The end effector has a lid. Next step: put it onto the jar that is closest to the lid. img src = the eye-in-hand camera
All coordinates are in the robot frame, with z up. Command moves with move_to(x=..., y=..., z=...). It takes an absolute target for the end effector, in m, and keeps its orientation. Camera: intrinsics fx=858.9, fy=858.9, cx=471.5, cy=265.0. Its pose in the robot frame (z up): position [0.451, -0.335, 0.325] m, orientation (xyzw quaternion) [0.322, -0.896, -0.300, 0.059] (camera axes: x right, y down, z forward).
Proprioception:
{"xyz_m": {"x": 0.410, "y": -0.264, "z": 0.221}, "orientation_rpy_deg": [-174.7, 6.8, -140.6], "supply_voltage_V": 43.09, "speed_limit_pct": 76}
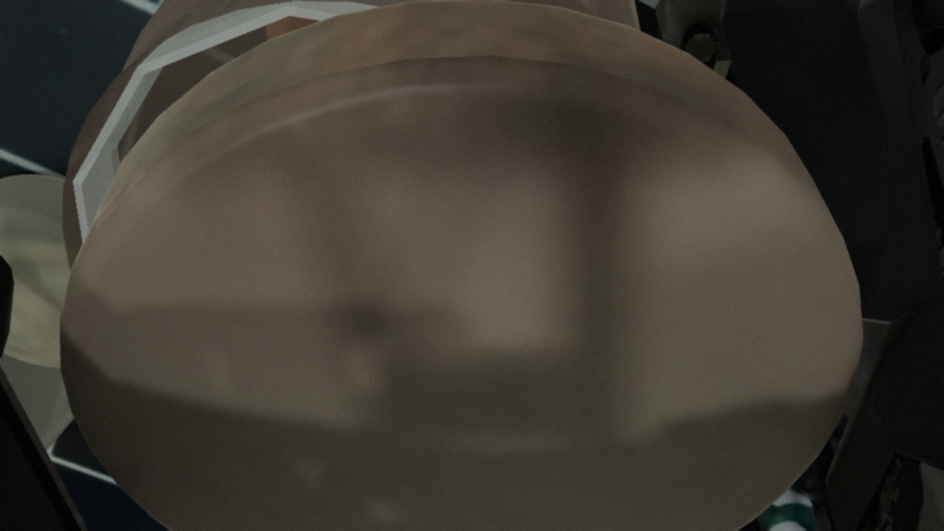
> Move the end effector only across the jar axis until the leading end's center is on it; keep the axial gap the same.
move_to(x=0.421, y=-0.248, z=0.221)
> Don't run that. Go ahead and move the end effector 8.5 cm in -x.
move_to(x=0.325, y=-0.264, z=0.221)
